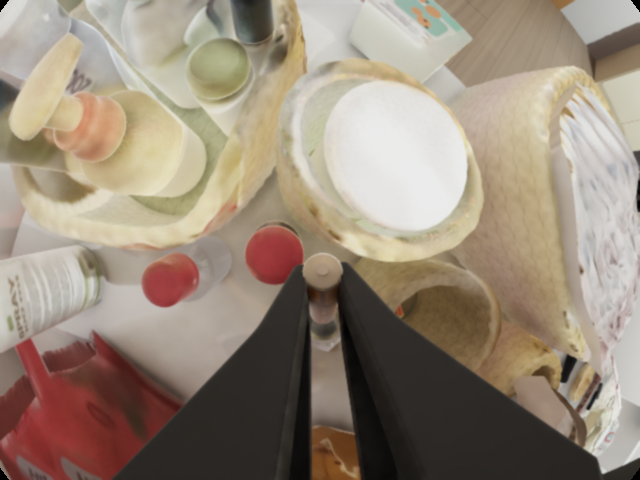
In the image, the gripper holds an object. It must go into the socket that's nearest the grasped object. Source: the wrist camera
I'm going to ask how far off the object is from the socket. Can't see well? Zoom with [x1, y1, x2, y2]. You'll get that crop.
[270, 260, 380, 370]
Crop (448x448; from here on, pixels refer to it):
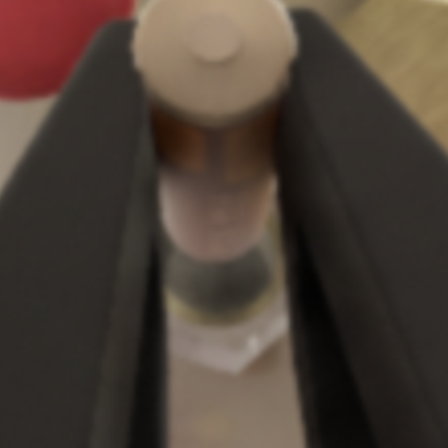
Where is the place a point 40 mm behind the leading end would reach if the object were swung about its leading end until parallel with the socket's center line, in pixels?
(213, 39)
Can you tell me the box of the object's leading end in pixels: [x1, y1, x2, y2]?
[163, 164, 266, 263]
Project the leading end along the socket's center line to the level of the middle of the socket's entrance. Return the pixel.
(216, 282)
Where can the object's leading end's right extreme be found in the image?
(267, 212)
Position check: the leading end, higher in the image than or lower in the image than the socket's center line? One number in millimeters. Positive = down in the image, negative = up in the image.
3.2
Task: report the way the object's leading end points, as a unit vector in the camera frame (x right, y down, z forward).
[0.01, 0.49, 0.87]
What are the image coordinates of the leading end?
(215, 213)
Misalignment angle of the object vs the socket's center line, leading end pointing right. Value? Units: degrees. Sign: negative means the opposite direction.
0
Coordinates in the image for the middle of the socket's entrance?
(217, 257)
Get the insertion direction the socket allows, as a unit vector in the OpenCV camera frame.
[0.01, 0.53, 0.85]
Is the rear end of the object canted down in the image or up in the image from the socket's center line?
Down
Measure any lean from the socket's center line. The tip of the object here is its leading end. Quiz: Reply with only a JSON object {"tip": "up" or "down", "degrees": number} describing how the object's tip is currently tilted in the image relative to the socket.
{"tip": "up", "degrees": 2}
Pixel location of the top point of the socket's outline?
(217, 202)
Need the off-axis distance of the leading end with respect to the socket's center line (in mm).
3.2 mm
